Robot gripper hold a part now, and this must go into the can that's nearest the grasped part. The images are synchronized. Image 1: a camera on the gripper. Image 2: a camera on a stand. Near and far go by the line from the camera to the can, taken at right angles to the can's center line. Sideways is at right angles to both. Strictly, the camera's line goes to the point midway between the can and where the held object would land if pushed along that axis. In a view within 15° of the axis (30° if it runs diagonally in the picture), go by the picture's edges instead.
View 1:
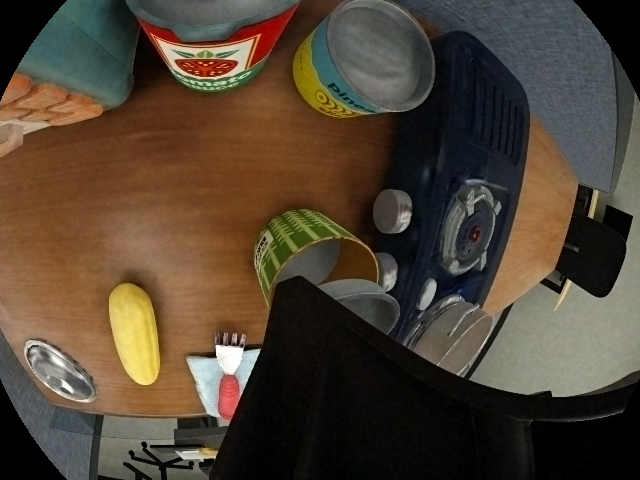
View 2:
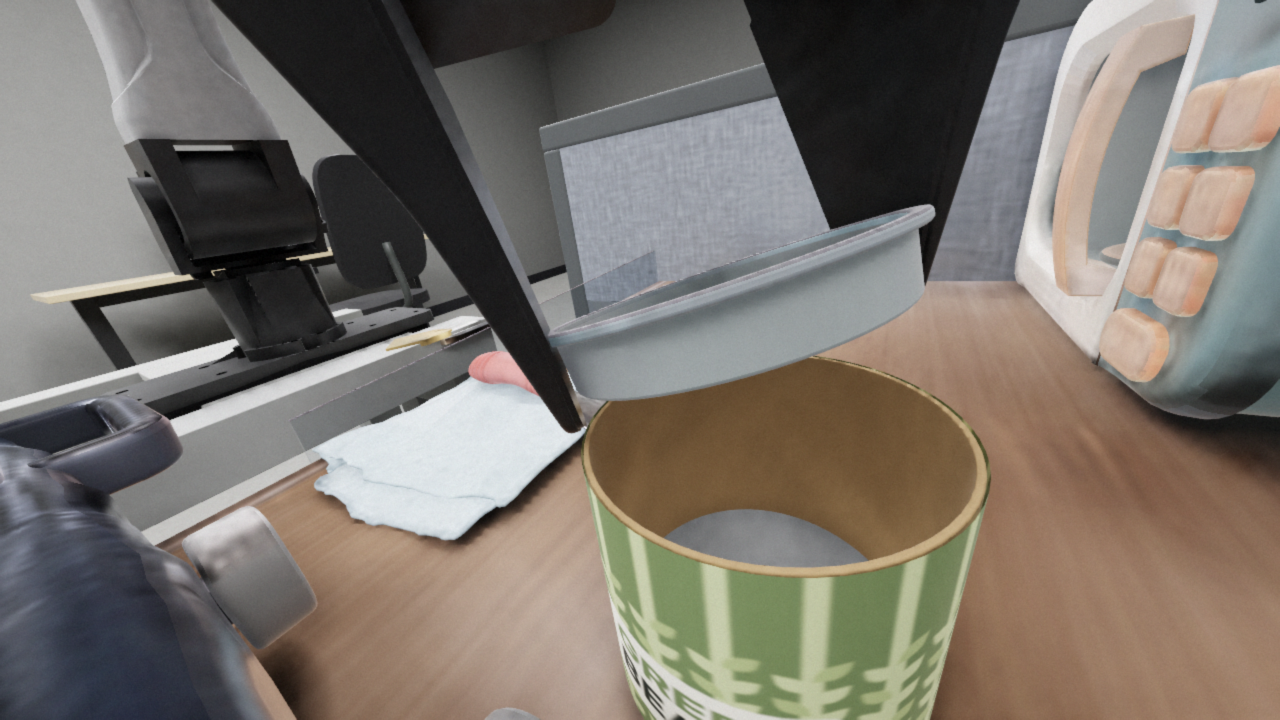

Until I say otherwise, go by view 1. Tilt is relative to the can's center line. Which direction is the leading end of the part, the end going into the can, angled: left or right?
right
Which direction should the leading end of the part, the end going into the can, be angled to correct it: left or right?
left
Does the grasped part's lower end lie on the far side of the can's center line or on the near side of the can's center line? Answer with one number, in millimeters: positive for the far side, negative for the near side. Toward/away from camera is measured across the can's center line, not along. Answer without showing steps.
+2.3
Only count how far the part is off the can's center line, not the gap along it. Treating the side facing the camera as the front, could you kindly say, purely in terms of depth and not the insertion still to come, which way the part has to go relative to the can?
Toward the front
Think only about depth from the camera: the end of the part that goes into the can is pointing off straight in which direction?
Toward the camera
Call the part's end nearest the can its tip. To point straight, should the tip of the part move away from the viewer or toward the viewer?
away
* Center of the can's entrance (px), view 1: (328, 293)
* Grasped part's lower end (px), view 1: (329, 321)
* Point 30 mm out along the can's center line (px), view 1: (357, 330)
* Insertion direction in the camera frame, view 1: [-0.38, -0.36, 0.85]
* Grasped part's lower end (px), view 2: (730, 332)
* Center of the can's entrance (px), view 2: (758, 420)
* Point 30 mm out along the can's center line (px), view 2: (754, 247)
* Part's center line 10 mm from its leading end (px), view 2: (714, 279)
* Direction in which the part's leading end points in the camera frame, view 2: [0.33, 0.93, 0.18]
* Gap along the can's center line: 14.4 mm
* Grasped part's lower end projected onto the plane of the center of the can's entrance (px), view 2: (733, 402)
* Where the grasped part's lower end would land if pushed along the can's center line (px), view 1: (318, 304)
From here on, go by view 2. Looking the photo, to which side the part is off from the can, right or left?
Left
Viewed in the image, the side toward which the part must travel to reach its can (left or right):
Right
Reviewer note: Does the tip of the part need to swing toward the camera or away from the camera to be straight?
The tip needs to swing 8° away from the camera.
